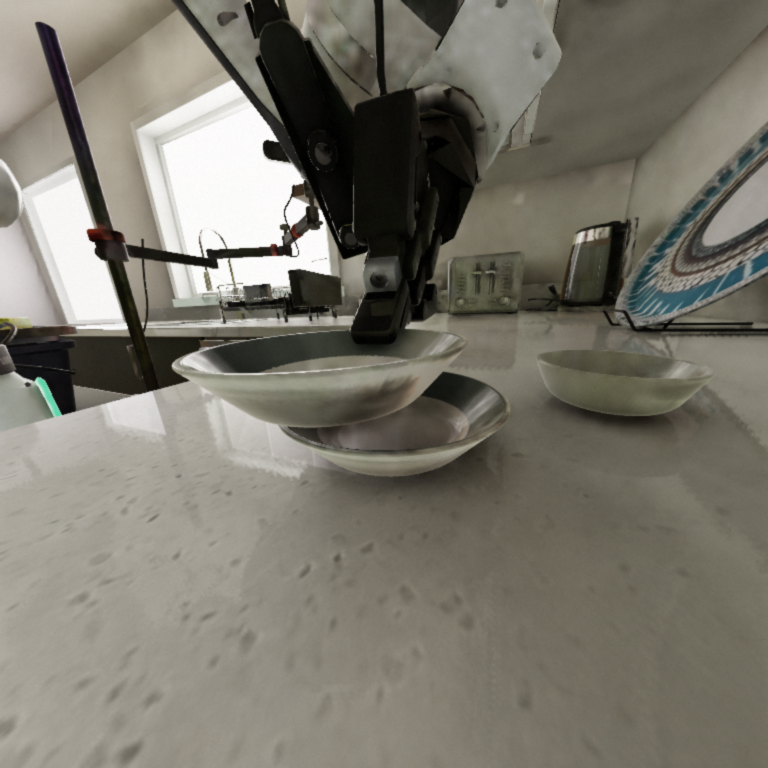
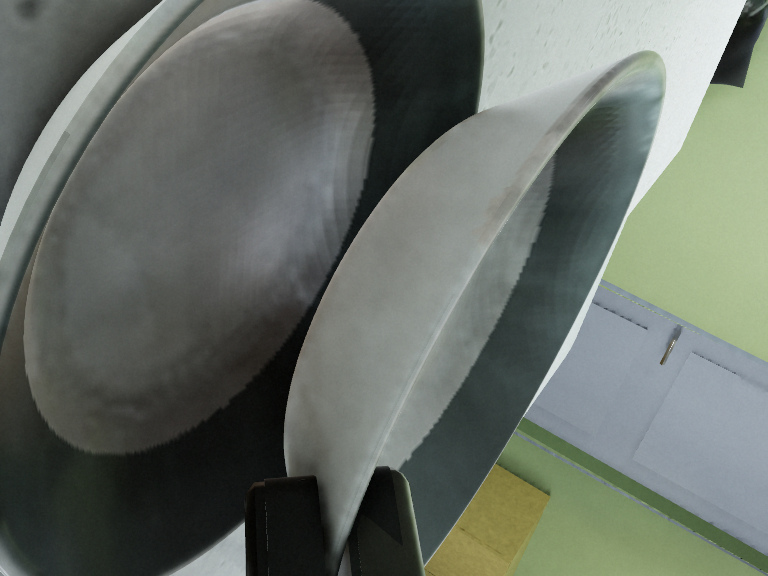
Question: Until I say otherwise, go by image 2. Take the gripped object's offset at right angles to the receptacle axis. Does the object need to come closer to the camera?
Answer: Yes.
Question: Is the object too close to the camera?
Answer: No.
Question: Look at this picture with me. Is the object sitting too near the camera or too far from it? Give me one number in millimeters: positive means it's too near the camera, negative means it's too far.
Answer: -23 mm
